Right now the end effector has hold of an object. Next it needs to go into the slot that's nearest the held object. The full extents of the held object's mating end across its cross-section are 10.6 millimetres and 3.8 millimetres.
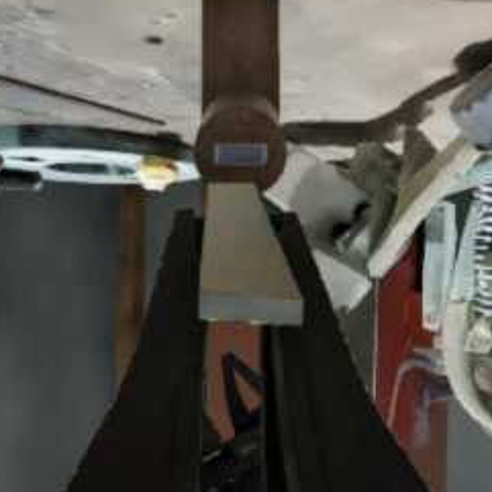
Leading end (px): [230, 191]
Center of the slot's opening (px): [240, 154]
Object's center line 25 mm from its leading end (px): [237, 233]
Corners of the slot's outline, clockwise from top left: [217, 145], [263, 145], [262, 163], [217, 163]
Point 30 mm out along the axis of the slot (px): [240, 190]
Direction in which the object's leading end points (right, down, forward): [-0.05, -0.29, 0.96]
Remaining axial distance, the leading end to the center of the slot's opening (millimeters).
Unclear when looking along the axis: roughly 24 to 40 mm. A look from the side would help.
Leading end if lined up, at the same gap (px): [240, 190]
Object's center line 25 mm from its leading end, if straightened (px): [228, 239]
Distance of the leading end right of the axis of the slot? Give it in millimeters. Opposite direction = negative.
-1.9
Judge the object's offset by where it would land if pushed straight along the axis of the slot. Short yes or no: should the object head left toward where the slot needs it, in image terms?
No
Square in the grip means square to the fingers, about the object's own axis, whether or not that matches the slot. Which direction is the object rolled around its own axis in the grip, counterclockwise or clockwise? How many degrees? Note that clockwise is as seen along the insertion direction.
0°
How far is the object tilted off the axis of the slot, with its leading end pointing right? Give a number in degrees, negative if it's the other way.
-3
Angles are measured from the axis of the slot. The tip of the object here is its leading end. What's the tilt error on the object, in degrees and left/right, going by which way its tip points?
3° left
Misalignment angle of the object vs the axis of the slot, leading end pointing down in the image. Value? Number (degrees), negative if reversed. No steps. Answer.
2
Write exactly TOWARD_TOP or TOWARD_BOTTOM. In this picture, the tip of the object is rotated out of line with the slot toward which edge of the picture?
TOWARD_BOTTOM
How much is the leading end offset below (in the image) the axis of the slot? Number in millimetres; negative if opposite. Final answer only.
0.2
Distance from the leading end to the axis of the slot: 1.9 mm
